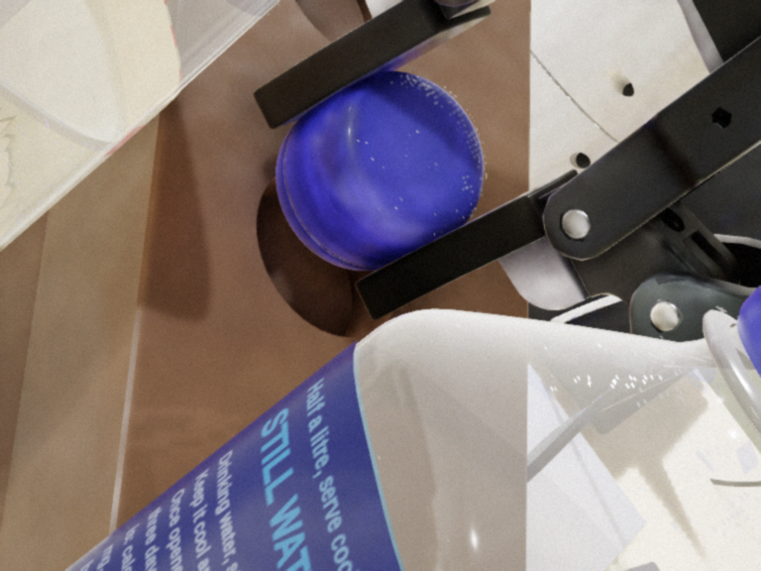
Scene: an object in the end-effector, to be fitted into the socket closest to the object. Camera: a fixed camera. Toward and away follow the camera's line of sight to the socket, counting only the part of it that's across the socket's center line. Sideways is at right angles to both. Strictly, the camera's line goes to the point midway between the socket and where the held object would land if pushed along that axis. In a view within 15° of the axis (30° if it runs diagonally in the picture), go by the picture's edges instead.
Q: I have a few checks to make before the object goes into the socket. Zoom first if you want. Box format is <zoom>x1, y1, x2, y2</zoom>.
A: <zoom>10, 0, 470, 460</zoom>
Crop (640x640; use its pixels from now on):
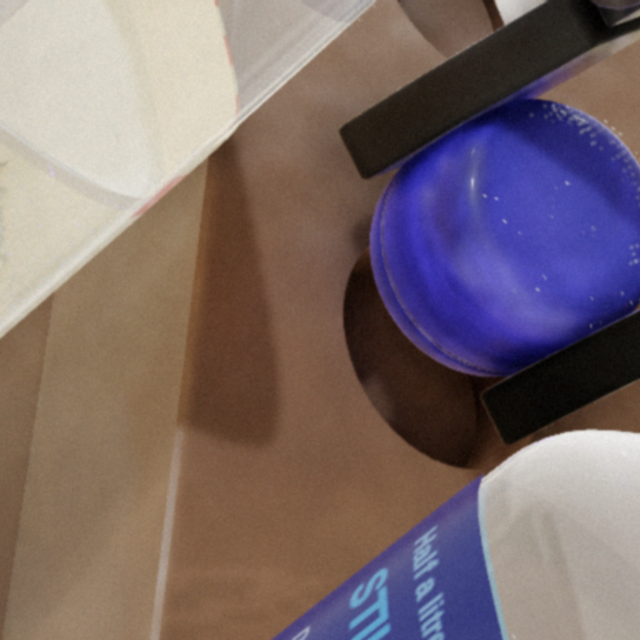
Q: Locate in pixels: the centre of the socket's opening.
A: (447, 349)
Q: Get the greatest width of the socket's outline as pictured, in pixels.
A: 259 px
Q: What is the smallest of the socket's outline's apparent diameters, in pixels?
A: 180 px
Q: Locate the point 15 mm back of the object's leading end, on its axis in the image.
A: (532, 229)
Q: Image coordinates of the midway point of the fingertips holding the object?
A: (457, 271)
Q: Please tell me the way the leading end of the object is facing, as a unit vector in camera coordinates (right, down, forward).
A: [-0.53, 0.26, 0.81]
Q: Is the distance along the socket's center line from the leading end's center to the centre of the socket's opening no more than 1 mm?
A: No
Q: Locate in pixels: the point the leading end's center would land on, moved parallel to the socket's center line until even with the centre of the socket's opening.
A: (425, 292)
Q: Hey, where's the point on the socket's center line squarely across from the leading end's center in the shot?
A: (490, 324)
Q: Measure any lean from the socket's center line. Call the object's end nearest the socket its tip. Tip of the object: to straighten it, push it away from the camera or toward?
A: Toward
